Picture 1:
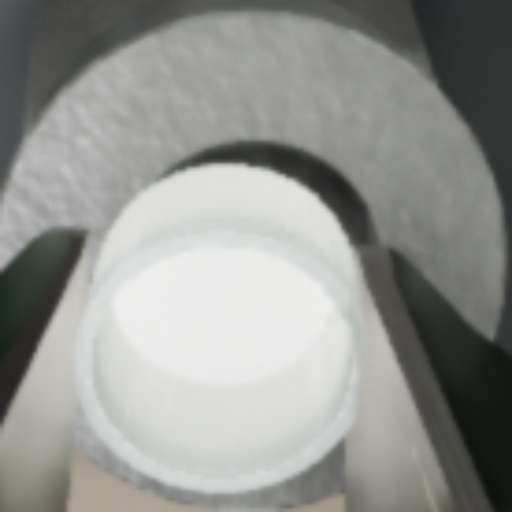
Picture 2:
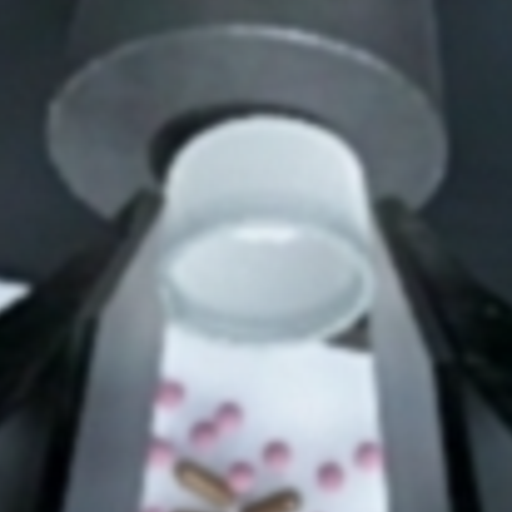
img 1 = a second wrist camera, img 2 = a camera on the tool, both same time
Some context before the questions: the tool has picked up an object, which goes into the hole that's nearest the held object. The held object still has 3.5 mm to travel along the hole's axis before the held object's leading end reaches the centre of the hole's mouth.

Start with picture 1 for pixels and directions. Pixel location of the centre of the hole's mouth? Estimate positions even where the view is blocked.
[249, 268]
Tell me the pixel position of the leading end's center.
[225, 276]
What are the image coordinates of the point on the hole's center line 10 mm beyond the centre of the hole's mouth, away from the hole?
[252, 294]
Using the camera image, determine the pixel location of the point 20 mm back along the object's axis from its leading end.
[222, 359]
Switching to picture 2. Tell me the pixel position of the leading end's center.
[265, 180]
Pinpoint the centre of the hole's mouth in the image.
[248, 163]
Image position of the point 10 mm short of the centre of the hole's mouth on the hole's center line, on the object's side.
[244, 216]
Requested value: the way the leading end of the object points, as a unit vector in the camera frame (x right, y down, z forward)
[-0.02, -0.65, 0.76]
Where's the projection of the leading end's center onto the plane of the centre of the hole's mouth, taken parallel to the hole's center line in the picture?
[266, 162]
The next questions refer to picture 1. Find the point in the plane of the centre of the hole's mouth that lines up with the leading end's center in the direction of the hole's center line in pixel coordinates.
[224, 268]
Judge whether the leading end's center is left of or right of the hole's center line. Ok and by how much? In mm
left, 3.0 mm
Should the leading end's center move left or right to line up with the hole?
right
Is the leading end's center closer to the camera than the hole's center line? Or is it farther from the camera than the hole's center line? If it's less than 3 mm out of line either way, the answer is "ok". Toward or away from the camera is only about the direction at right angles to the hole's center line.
ok
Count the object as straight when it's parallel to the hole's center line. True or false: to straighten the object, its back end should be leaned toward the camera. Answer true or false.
true
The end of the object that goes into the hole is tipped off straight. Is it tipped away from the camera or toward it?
toward
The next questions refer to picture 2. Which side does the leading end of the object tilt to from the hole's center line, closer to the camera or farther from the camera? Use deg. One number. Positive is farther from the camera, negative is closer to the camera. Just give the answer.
8
